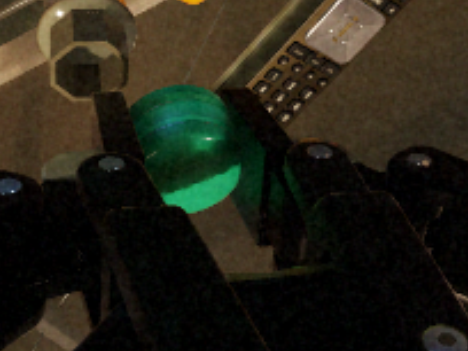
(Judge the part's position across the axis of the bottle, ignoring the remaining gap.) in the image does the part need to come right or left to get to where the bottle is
left

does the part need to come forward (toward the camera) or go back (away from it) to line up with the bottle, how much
forward, 4.4 mm
